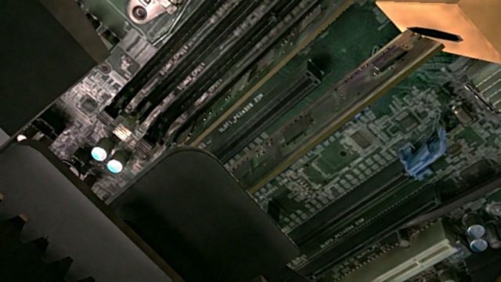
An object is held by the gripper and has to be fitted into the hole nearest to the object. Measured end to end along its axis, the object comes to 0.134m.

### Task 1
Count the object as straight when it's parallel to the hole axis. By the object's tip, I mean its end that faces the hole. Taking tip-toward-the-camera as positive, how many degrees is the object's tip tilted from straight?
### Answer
3 degrees
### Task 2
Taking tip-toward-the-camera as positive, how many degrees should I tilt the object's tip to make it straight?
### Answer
-3 degrees
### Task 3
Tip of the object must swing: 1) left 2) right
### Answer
1
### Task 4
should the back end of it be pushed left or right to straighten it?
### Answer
right
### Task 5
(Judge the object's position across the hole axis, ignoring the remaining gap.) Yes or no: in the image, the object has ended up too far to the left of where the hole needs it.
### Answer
Yes
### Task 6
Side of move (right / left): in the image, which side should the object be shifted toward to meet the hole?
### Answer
Right
